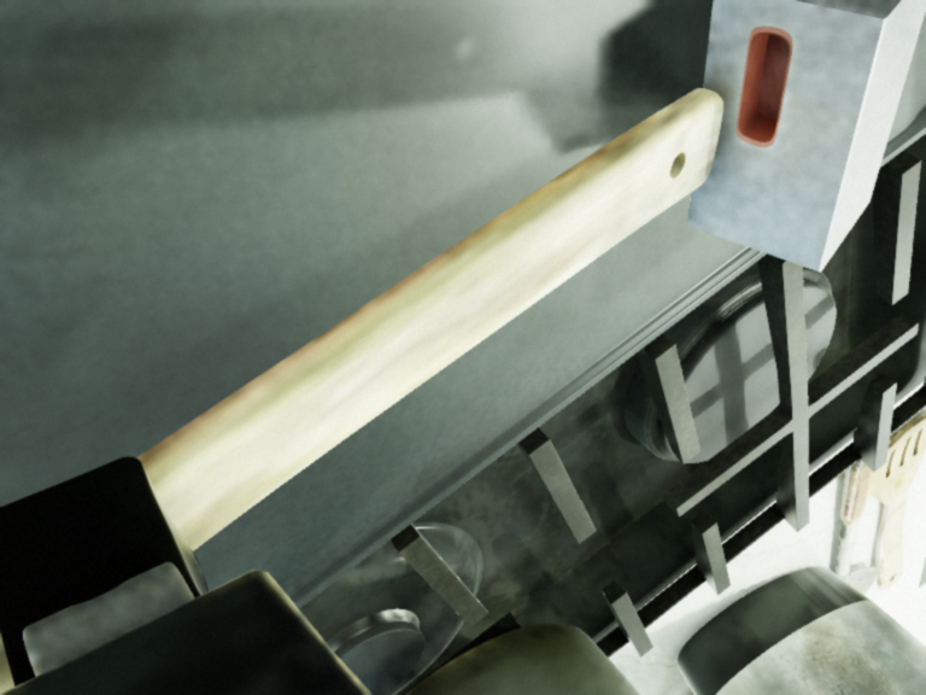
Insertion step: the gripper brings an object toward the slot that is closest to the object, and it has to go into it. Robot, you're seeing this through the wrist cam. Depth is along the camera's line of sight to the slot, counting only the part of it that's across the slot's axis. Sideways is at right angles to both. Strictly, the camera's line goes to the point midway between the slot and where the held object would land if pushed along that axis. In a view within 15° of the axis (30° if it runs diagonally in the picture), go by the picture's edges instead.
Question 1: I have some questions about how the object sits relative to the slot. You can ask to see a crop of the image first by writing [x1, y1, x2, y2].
[450, 0, 890, 440]
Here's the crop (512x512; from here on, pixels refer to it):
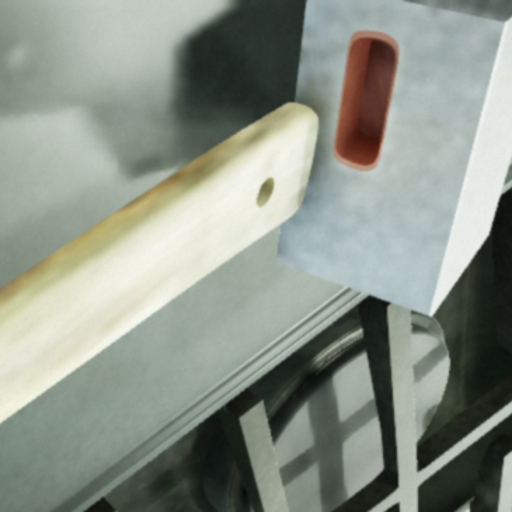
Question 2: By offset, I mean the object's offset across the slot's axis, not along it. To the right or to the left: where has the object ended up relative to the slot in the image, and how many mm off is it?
To the left, 3 mm
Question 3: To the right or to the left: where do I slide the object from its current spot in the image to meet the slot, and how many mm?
To the right, 3 mm
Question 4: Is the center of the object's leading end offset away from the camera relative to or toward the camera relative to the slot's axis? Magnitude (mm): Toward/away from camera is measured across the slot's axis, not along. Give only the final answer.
Away, 18 mm
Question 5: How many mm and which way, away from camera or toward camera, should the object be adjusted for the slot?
18 mm toward the camera.
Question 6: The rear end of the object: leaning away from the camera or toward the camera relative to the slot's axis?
Toward
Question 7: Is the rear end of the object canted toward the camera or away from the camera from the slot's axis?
Toward
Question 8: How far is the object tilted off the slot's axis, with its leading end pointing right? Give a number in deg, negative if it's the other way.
6.2
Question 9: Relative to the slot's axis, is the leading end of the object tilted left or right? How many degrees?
Right, 6.2 deg
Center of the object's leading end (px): (300, 153)
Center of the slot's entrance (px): (364, 103)
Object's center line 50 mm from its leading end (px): (169, 248)
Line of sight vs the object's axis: 34.3 deg
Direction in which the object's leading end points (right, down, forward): [0.64, -0.49, 0.58]
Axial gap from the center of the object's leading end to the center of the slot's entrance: 2 mm
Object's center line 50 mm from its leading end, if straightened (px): (178, 282)
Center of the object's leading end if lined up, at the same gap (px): (360, 108)
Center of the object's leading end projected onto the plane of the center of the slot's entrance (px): (304, 148)
